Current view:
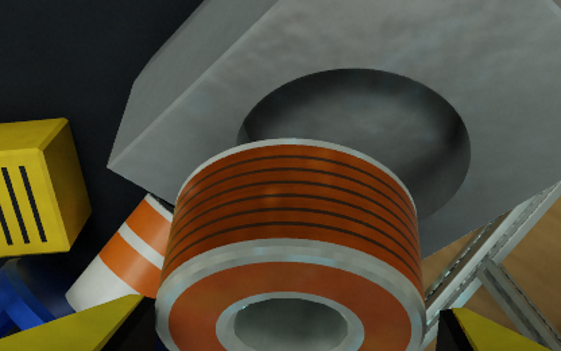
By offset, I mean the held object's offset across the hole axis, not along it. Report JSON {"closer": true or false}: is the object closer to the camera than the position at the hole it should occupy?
{"closer": true}

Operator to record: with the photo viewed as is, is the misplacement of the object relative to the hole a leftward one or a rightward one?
Leftward
